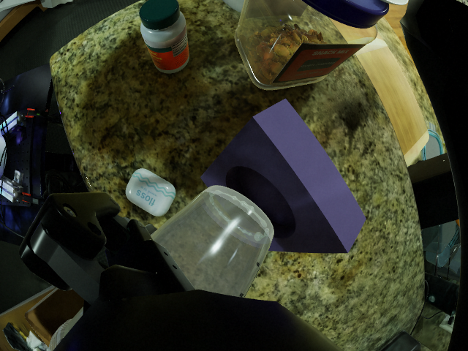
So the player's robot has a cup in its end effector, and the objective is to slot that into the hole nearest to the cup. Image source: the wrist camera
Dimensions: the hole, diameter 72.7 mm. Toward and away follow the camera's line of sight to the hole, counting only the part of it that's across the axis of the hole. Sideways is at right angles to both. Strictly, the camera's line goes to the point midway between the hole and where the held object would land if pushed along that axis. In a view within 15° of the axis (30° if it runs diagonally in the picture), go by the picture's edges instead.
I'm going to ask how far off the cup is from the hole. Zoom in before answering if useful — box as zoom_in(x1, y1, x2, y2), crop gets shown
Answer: zoom_in(150, 130, 350, 330)
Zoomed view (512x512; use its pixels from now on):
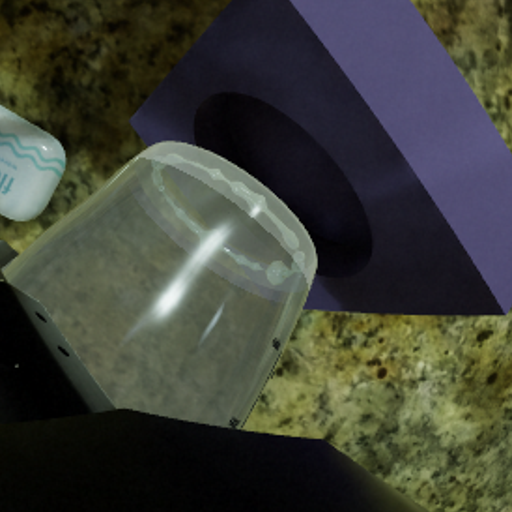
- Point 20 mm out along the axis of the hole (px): (230, 233)
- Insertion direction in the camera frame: [0.70, -0.54, 0.46]
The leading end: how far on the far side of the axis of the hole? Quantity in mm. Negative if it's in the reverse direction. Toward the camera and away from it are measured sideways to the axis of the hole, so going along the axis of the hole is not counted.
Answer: 11.7
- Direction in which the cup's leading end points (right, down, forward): [0.58, -0.67, 0.47]
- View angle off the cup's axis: 68.9°
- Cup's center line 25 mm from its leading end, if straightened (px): (176, 258)
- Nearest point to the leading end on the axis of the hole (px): (254, 211)
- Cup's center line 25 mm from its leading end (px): (187, 268)
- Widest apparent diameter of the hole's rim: 232 px
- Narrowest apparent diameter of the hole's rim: 110 px
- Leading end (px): (232, 209)
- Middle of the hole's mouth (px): (274, 192)
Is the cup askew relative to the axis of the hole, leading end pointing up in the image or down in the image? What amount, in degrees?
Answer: 10.4° up
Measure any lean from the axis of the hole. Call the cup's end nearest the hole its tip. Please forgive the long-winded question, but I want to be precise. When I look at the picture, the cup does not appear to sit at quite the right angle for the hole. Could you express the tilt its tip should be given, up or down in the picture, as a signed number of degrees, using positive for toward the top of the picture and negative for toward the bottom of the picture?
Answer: -10.4°
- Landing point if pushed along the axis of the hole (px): (252, 191)
